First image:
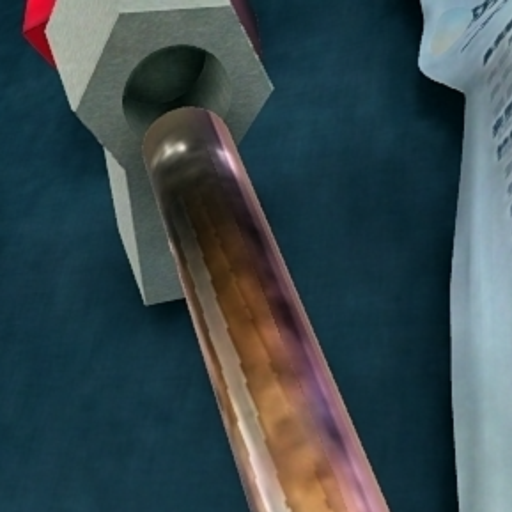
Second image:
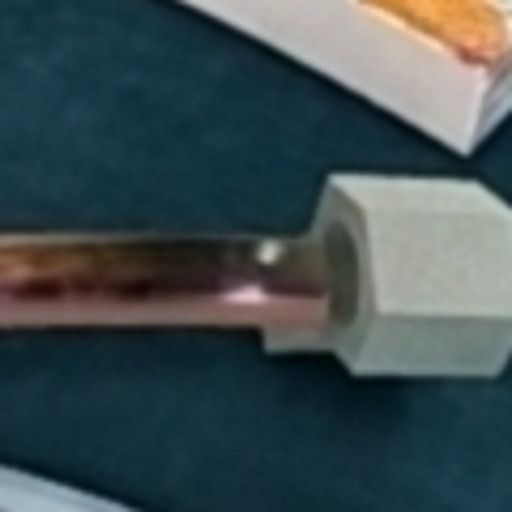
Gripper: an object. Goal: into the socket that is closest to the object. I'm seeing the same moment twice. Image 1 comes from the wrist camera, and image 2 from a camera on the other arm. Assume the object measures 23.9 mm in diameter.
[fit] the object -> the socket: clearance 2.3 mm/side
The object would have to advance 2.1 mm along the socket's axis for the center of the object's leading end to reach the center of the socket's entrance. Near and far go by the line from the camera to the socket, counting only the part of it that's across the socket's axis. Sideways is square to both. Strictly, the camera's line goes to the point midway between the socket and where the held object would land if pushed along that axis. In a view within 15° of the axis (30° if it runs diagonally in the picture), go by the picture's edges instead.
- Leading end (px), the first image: (185, 144)
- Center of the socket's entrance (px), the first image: (178, 100)
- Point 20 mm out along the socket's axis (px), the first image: (201, 147)
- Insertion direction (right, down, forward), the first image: [-0.36, -0.78, 0.51]
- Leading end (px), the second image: (318, 284)
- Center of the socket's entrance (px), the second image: (340, 273)
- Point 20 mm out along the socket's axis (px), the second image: (261, 273)
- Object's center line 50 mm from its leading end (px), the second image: (120, 278)
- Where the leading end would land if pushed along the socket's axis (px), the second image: (326, 284)
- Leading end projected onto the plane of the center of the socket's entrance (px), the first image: (183, 139)

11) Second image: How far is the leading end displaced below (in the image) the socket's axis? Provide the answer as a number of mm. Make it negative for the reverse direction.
2.8

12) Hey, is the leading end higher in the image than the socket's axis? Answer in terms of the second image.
No

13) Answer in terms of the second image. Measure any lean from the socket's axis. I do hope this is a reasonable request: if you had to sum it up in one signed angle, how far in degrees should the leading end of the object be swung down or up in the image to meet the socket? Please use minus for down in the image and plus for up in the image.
+3.3°

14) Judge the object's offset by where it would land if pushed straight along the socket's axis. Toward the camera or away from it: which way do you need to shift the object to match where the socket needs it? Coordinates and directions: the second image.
Toward
